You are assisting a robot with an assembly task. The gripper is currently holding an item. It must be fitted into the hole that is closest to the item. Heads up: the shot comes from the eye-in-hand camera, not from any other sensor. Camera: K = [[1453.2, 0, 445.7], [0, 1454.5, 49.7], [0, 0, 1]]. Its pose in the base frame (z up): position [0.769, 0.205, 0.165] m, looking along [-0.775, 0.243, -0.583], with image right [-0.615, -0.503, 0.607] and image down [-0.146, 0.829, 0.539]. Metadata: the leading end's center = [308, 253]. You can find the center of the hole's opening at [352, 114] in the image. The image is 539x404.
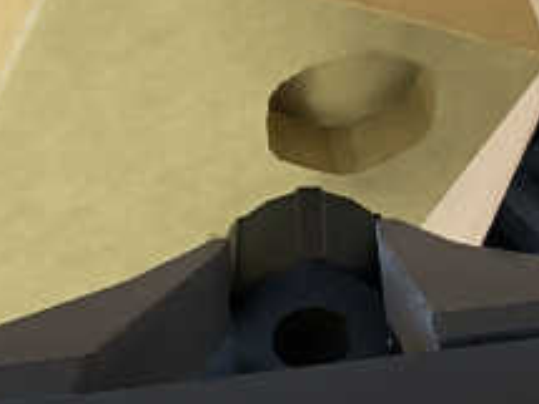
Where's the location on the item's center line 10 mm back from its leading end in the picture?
[311, 306]

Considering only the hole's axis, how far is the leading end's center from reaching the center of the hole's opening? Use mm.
20 mm

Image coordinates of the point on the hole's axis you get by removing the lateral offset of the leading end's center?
[383, 231]

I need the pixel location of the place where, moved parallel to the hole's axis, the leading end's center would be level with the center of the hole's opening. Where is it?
[283, 134]

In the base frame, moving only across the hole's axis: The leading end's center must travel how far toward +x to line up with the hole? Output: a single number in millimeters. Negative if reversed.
-6

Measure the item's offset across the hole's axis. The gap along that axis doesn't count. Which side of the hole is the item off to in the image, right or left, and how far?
Left, 10 mm

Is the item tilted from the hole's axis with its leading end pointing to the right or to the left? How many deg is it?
5.3° right

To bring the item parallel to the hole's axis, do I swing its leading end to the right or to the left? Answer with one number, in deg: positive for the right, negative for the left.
-5.3

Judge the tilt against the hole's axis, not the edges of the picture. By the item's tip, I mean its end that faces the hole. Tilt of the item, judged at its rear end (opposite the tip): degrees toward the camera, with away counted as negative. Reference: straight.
16.0°

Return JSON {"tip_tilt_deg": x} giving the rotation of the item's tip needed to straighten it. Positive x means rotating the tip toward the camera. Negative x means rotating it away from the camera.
{"tip_tilt_deg": 16.0}

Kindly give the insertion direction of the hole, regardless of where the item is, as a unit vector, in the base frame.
[-0.29, -0.29, -0.91]

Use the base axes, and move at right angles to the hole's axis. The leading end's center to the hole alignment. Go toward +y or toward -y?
-y

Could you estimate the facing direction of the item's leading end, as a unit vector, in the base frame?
[-0.53, -0.14, -0.84]

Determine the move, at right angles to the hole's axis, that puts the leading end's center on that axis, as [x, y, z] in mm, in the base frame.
[-5.6, -6.7, 3.9]
